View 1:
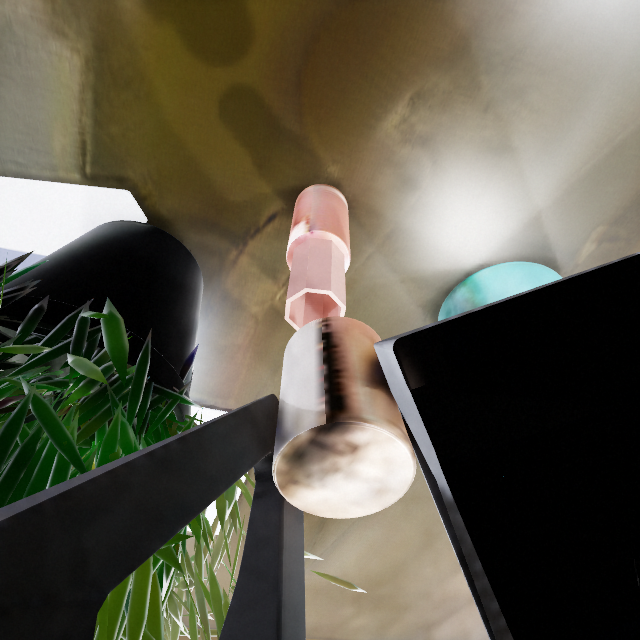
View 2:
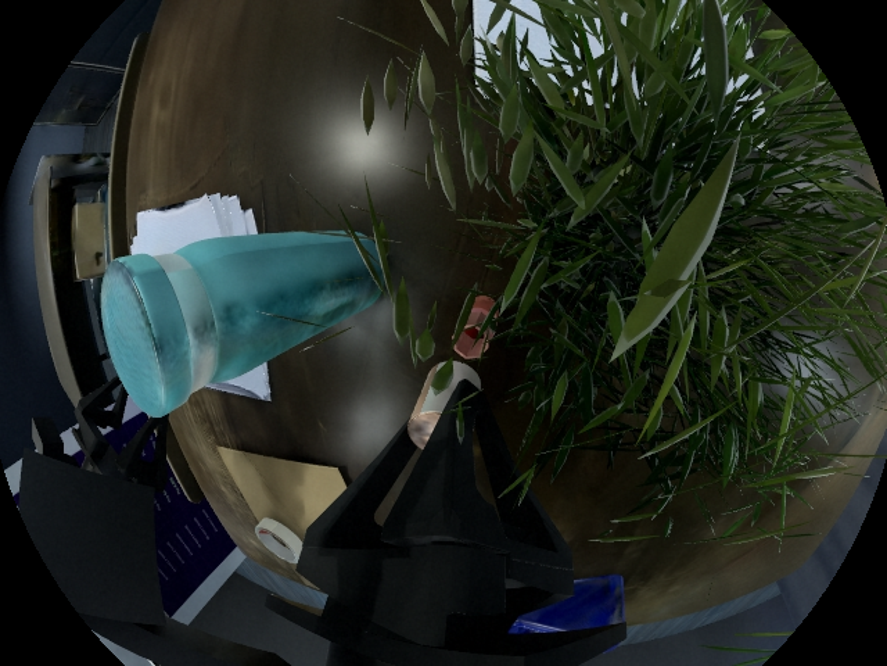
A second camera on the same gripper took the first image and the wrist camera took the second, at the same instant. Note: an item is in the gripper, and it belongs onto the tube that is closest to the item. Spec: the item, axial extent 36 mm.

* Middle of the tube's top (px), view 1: [314, 313]
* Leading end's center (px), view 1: [334, 359]
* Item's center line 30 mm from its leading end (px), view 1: [342, 450]
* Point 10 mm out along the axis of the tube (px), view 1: [313, 333]
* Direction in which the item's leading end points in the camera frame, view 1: [-0.02, -0.50, 0.87]
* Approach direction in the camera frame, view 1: [0.03, -0.65, 0.76]
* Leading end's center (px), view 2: [454, 382]
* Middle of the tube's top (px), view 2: [470, 342]
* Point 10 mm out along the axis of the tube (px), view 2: [467, 348]
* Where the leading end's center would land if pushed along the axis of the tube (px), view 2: [463, 360]
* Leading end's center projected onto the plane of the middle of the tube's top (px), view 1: [335, 289]
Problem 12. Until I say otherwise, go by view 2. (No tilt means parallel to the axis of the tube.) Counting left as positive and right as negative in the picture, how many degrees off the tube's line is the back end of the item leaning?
-4°
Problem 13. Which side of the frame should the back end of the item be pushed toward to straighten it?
Left
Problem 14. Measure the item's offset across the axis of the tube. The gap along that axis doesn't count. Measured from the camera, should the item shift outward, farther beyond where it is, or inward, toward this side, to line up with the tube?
Inward
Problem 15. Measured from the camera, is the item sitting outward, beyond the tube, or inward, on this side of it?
Outward
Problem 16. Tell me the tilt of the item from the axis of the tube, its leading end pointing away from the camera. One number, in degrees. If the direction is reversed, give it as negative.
-10
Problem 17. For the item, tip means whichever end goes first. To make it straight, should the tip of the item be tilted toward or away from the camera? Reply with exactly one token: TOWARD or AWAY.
AWAY
